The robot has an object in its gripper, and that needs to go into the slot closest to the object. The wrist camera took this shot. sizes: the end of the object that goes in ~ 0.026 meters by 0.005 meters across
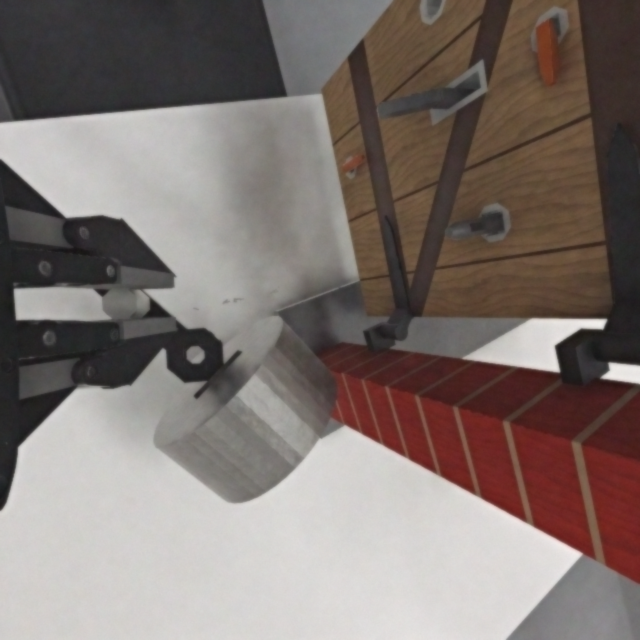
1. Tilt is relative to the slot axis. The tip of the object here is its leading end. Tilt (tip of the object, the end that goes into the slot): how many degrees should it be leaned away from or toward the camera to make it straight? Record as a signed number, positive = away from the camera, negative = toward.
10°
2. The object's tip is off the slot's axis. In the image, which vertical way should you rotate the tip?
Down
